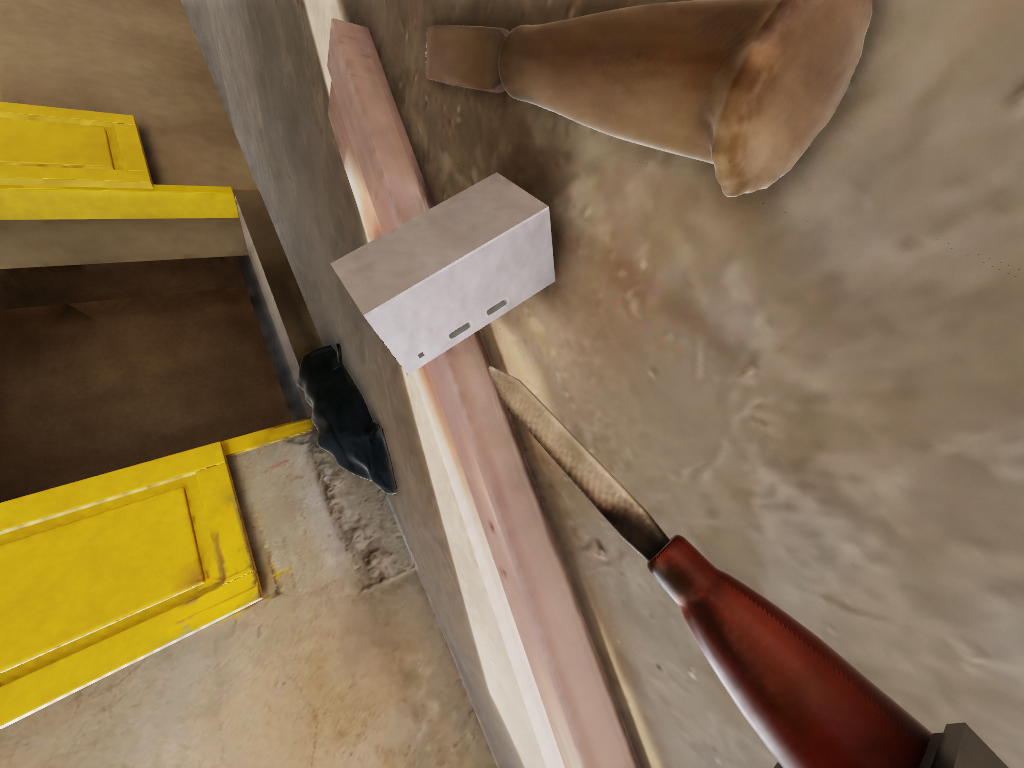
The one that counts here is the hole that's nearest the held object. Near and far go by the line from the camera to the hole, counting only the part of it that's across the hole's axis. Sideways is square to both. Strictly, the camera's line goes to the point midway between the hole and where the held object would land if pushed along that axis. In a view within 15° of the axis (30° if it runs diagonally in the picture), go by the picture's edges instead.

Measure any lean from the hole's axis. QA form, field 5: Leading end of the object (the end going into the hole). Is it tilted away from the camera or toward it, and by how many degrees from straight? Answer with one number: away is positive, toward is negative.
-2.9°

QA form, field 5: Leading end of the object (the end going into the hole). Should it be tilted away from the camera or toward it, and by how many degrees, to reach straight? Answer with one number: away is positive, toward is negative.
2.9°

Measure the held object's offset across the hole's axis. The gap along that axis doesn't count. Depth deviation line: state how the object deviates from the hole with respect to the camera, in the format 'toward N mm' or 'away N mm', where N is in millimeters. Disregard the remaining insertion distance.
toward 4.2 mm

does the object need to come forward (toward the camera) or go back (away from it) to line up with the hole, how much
back, 4.2 mm

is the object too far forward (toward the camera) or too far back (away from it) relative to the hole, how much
too far forward, 4.2 mm

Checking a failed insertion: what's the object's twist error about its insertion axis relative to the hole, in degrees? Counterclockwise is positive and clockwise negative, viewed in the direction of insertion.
11.0°

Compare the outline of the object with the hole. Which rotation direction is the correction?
Clockwise

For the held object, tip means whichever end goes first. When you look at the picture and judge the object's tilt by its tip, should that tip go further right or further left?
The tip should go further right.

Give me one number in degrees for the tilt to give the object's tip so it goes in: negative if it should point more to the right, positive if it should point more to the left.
-2.5°
